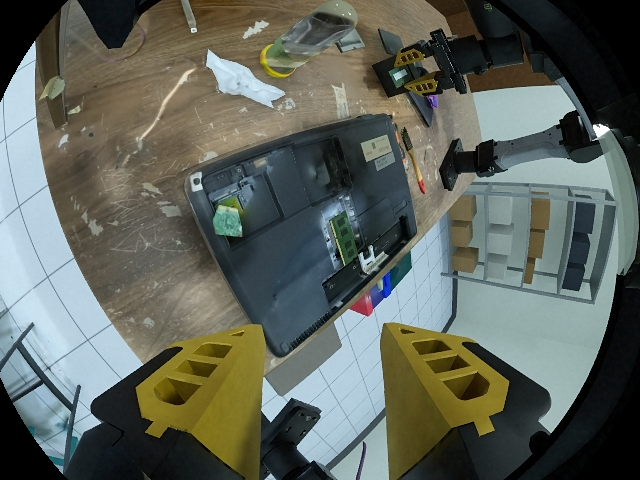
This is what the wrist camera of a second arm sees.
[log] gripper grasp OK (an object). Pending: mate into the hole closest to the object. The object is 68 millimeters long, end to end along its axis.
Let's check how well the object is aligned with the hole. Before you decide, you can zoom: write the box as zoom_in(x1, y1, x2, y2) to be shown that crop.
zoom_in(350, 10, 450, 110)
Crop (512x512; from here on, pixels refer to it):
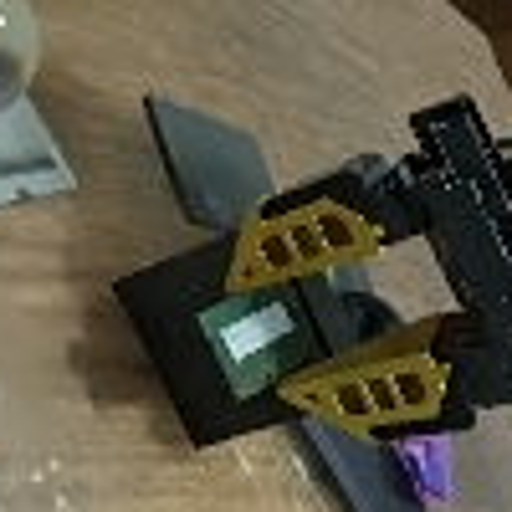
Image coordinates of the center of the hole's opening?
[296, 315]
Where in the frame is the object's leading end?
[299, 315]
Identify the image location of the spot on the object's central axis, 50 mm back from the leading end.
[241, 345]
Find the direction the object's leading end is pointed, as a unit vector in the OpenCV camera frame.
[0.62, -0.69, 0.37]
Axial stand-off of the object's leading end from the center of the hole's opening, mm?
Unclear at this size: roughly 0 to 10 mm. A closer look would settle it.
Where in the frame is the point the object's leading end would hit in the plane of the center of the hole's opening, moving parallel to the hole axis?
[301, 314]
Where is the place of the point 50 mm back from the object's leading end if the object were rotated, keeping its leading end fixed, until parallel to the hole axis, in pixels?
[245, 342]
